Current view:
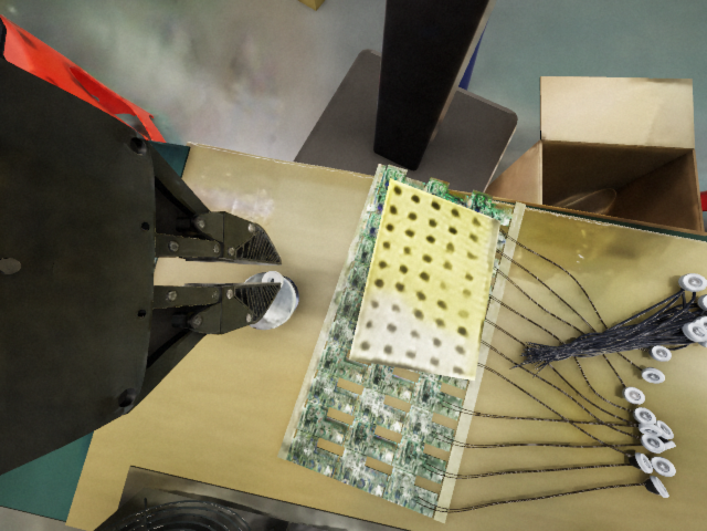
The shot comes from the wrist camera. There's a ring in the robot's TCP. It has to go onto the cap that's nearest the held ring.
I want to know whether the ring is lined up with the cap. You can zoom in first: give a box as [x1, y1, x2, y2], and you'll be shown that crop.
[190, 210, 340, 360]
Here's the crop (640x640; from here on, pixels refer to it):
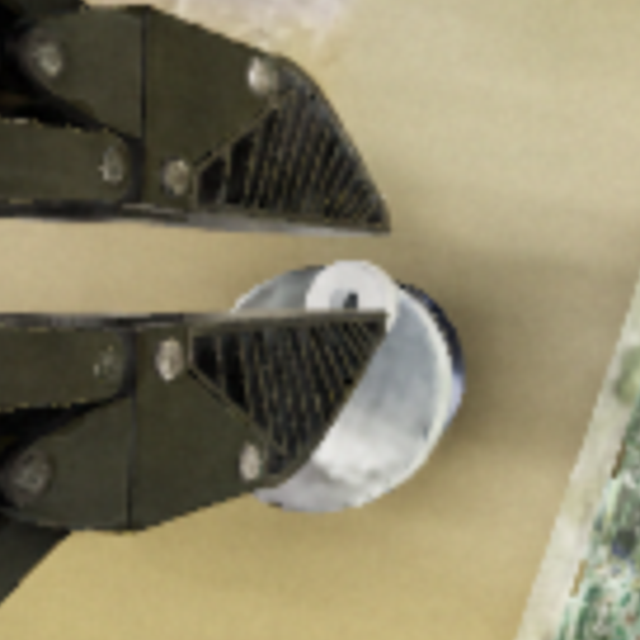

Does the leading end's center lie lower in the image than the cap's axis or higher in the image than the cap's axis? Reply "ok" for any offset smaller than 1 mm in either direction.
Higher

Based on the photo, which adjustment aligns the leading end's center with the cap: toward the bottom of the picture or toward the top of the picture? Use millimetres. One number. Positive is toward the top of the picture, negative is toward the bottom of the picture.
-15.7

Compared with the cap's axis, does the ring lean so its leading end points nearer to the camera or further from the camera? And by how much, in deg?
Can't tell exactly from this view: somewhere between 30 degrees nearer and 5 degrees further. I'd look again from closer, or from another side.

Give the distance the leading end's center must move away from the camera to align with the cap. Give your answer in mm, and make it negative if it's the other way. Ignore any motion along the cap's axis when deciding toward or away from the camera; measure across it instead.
7.1

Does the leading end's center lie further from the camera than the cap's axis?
No
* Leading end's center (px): (357, 306)
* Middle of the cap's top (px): (317, 387)
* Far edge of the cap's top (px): (197, 371)
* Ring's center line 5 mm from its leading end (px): (343, 303)
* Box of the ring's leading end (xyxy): [318, 263, 397, 349]
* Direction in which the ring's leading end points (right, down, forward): [0.19, 0.17, 0.97]
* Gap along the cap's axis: 5.9 mm
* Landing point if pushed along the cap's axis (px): (367, 308)
